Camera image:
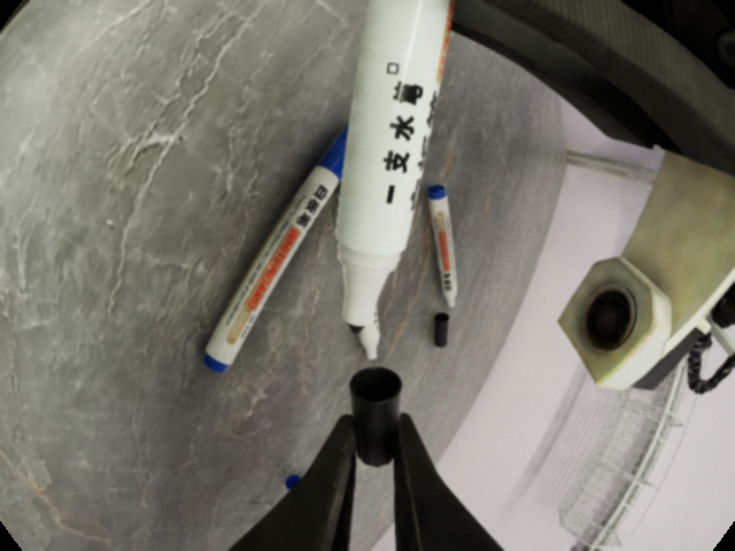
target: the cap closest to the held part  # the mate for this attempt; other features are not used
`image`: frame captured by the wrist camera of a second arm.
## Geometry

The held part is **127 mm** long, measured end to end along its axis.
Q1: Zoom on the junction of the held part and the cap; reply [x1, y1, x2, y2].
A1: [250, 170, 500, 420]
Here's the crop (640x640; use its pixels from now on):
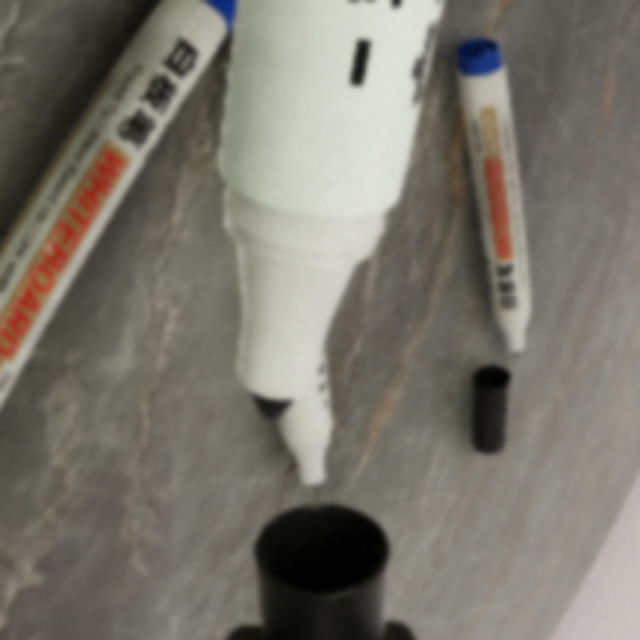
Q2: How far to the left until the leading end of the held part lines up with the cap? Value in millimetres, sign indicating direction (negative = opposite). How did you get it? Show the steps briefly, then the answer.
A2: Leading end at (269, 416), cap at (322, 547)
Gap along the axis ≈ 17.4 mm
Pushed straight in, it lands at (277, 552)
Its miss has a component of 44.6 px to the left
Scale that way ≈ 9.7 px/mm
Offset = 44.6 / 9.7 = 4.6 mm
=> -4.6
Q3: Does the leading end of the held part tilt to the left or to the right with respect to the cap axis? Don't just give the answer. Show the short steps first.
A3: Leading end at (269, 416)
30 mm back along its center line: (323, 98)
If it were straight, that would be at (252, 83)
The difference has a component of 70.5 px to the right
At about 13.76 px/mm, that's 70.5 / 13.76 = 5.1 mm
Its tail end leans asin(5.1 / 30) = 10° that way, so its leading end points to the left
=> Left
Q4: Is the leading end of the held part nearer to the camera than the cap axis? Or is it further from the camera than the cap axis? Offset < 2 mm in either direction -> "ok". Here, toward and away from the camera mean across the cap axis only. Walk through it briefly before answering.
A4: Leading end at (269, 416), cap at (322, 547)
Gap along the axis ≈ 17.4 mm
Pushed straight in, it lands at (277, 552)
Its miss has a component of 4.0 px nearer to the camera
Scale that way ≈ 6.68 px/mm
Offset = 4.0 / 6.68 = 0.6 mm
=> ok
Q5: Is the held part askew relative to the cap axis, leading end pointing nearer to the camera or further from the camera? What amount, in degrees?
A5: Further, 7°
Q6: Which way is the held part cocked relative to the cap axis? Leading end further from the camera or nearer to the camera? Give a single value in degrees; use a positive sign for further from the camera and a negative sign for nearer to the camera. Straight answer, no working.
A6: 7
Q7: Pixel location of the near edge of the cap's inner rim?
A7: (325, 590)
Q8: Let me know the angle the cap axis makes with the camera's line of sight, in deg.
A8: 45°
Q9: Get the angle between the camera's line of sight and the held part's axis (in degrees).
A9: 49°
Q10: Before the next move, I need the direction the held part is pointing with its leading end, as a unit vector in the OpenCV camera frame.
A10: [-0.15, 0.85, 0.50]
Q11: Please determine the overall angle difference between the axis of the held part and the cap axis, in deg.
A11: 12°
